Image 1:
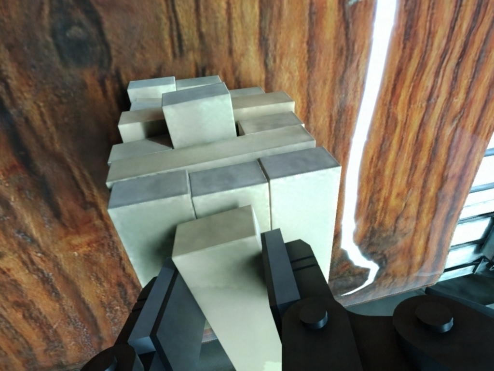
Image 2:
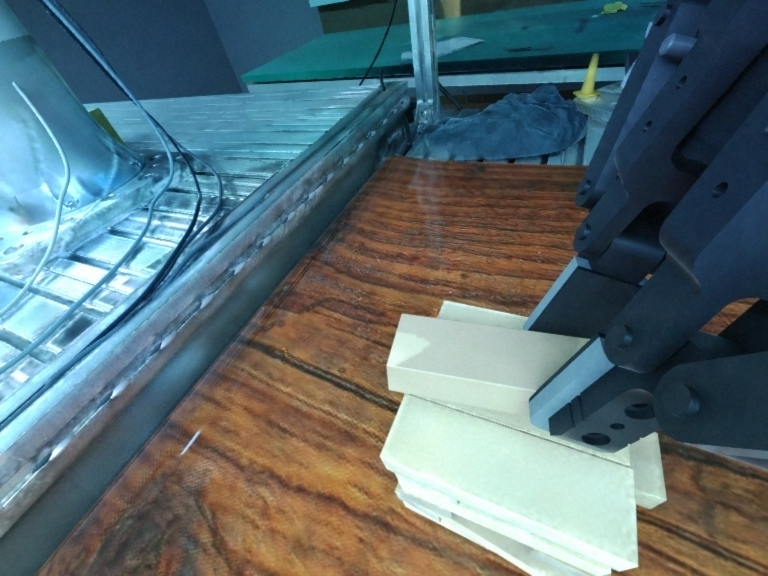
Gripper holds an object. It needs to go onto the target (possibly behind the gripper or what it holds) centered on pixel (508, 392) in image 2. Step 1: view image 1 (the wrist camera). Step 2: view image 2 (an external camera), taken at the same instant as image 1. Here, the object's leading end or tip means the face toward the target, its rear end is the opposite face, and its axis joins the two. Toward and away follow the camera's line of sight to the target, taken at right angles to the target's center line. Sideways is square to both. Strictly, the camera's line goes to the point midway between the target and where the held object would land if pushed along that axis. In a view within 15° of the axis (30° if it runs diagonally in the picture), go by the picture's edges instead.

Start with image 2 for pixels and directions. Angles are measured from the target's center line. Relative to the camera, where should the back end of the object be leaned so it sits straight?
Toward the camera
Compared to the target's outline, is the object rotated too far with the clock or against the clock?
against
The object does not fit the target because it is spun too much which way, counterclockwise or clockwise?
counterclockwise
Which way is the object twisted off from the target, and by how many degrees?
Counterclockwise, 10°
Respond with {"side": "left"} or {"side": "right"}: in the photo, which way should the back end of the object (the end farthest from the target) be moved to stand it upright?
{"side": "left"}
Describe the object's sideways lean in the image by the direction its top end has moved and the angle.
Right, 4°
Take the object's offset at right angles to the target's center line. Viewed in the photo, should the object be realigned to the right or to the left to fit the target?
Right
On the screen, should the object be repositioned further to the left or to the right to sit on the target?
It should be repositioned further to the right.
